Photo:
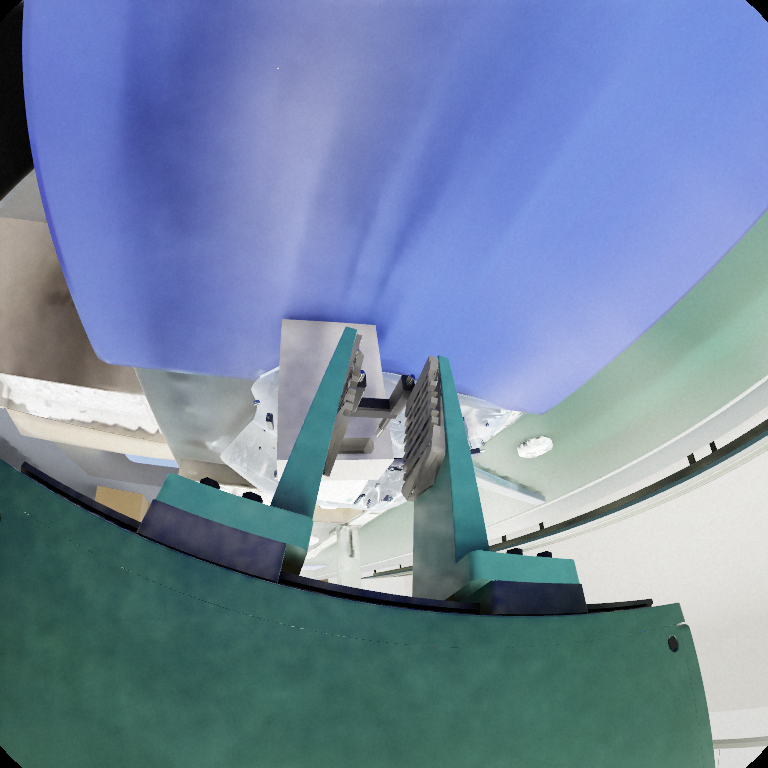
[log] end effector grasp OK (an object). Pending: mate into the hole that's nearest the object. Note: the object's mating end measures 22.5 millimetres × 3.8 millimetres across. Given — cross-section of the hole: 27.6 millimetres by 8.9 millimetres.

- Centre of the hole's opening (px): x=347, y=445
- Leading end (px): x=358, y=433
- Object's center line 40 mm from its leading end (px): x=380, y=387
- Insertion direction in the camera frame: [-0.25, 0.53, 0.81]
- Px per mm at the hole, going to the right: 2.0
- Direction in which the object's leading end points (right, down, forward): [-0.27, 0.54, 0.80]
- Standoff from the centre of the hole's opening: 16.4 mm
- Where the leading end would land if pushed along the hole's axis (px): x=352, y=447
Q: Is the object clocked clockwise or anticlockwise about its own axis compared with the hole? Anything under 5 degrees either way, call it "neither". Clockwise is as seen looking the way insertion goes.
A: neither
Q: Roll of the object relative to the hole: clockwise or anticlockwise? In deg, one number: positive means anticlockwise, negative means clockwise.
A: -2
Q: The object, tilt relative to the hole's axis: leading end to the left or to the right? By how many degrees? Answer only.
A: 0 degrees
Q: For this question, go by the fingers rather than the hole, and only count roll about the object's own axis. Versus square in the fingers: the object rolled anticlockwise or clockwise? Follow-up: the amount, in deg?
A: Anticlockwise, 14 degrees
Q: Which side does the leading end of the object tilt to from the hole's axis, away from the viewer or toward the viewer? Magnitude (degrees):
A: Toward, 1 degree
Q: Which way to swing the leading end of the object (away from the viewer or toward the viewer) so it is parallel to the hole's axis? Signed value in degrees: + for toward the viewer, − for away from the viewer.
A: -1
